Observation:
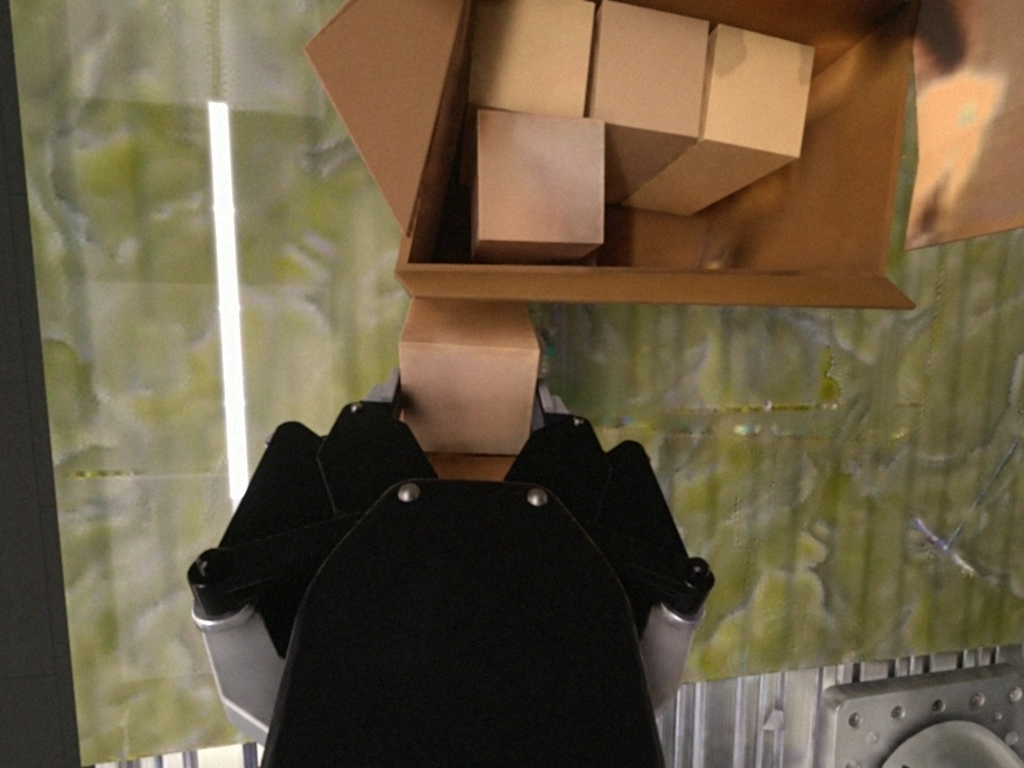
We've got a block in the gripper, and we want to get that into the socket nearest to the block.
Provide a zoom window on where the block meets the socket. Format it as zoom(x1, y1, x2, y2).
zoom(310, 230, 610, 530)
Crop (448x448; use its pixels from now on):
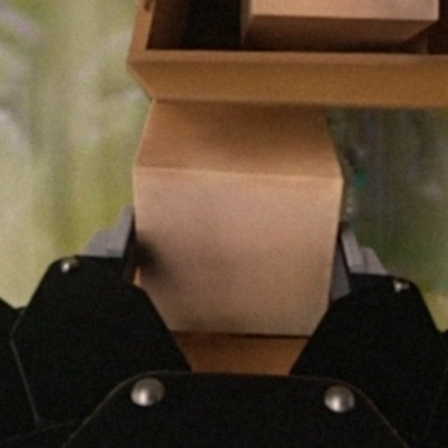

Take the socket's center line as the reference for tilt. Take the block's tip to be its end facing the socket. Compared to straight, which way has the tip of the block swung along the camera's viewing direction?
Away from the camera

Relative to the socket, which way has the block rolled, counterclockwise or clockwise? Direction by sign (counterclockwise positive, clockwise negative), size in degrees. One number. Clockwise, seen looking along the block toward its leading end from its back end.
-3

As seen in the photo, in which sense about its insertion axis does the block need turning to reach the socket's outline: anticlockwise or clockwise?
anticlockwise

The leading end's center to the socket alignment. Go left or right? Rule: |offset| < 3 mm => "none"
none

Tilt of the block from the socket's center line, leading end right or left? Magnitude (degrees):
0°

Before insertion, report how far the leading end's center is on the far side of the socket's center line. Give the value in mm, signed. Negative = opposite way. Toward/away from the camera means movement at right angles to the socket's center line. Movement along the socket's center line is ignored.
-4.9

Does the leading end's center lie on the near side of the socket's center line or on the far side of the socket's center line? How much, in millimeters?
Near side, 4.9 mm

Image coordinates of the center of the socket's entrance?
[235, 293]

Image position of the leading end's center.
[235, 277]

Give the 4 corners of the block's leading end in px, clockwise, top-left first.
[161, 228], [307, 234], [324, 336], [141, 333]

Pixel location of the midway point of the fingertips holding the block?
[237, 232]

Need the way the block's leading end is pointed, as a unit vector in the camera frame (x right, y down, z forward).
[-0.10, 0.84, 0.54]

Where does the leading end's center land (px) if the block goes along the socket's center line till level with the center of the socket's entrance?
[233, 299]

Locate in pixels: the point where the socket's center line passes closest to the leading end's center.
[236, 271]

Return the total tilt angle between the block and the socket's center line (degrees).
9°
